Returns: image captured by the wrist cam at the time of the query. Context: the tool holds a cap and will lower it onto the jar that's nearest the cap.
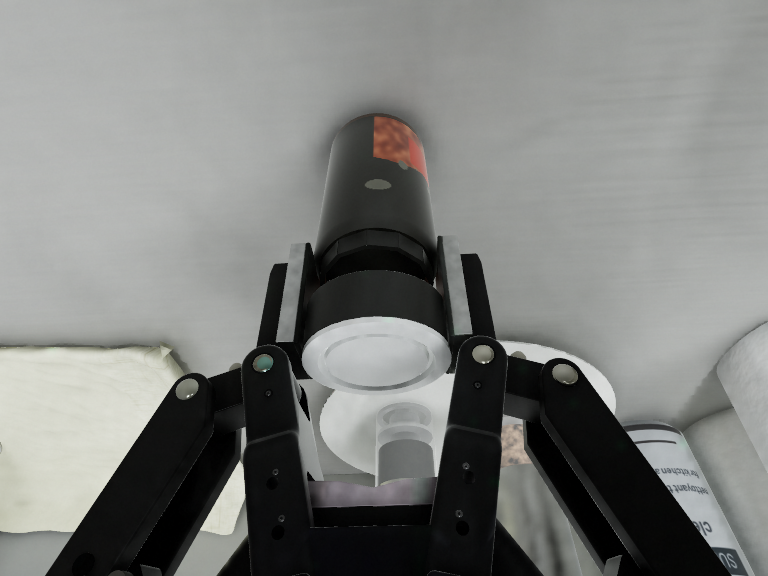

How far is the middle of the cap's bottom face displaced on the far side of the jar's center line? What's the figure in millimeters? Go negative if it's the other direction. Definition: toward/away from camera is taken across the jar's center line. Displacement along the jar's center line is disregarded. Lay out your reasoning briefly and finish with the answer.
Leading end at [376, 314], jar at [376, 288]
Gap along the axis ≈ 8.9 mm
Pushed straight on, it lands at [376, 292]
Its miss has a component of 4.0 px to the far side
Scale that way ≈ 2.24 px/mm
Offset = 4.0 / 2.24 = 1.8 mm
Answer: 1.8
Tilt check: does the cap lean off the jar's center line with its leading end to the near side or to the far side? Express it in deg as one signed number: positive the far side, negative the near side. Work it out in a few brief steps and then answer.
If it were straight, the cap would be seen about 49° from end-on
It's seen about 55° from end-on
Its rear end leans 55 - 49 = 6° to the far side, so its leading end points to the near side
Answer: -6
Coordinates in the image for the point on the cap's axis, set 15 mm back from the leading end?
[376, 358]
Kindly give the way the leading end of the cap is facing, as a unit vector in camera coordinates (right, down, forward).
[-0.02, -0.79, 0.62]
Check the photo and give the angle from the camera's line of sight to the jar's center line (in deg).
45°
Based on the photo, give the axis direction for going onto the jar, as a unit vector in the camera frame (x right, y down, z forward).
[0.00, -0.71, 0.70]
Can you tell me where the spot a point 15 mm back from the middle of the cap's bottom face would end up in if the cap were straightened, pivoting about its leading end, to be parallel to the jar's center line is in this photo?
[376, 355]
